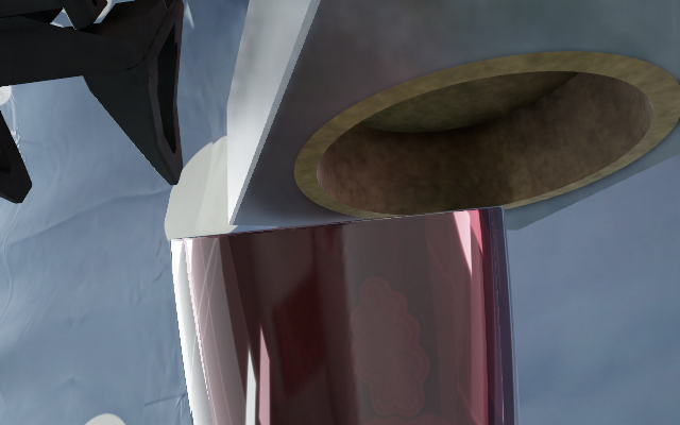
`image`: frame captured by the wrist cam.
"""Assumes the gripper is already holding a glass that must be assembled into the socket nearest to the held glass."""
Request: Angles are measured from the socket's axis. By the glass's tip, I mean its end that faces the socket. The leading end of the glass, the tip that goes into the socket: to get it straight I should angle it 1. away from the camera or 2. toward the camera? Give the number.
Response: 1
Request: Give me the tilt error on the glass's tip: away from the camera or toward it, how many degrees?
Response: Toward the camera, 17.7°
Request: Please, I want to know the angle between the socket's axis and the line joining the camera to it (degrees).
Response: 68.1
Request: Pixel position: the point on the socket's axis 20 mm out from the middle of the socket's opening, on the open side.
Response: (488, 242)
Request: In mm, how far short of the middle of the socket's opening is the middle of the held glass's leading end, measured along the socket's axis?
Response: 12 mm
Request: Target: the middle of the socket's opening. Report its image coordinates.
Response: (473, 164)
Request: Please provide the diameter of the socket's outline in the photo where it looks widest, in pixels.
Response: 342
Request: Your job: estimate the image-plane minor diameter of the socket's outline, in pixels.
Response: 128
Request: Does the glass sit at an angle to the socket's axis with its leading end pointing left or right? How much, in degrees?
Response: 1.8 deg right
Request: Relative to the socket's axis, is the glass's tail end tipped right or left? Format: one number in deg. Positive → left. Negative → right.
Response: 1.8
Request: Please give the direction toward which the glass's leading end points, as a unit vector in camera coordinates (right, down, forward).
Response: [-0.10, -0.99, 0.02]
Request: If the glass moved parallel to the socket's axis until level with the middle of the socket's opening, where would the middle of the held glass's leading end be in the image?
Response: (332, 175)
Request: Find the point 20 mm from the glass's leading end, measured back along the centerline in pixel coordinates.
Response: (345, 306)
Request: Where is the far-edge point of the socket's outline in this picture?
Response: (464, 211)
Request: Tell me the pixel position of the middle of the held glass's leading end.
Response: (336, 222)
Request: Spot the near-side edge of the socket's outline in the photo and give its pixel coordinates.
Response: (491, 76)
